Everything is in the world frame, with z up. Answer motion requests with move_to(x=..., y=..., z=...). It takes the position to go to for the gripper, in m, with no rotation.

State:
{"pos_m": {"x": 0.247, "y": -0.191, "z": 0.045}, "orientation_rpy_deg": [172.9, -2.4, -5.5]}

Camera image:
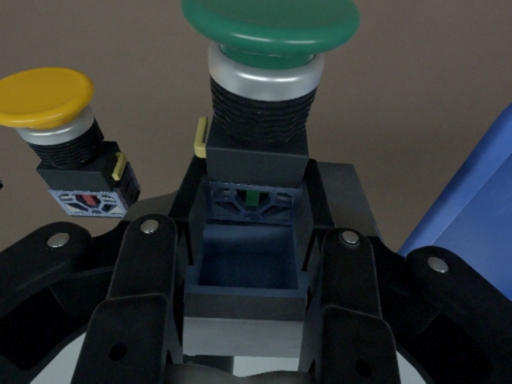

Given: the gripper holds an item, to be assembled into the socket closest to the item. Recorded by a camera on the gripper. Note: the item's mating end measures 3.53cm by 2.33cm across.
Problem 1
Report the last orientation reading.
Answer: [172.9, -2.4, -5.5]

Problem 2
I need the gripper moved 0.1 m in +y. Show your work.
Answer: Now at {"x": 0.247, "y": -0.191, "z": 0.045}
Move by {"x": 0.000, "y": 0.100, "z": 0.000}
x: 0.247 + 0.000 = 0.247
y: -0.191 + 0.100 = -0.091
z: 0.045 + 0.000 = 0.045
So: move_to(x=0.247, y=-0.091, z=0.045)
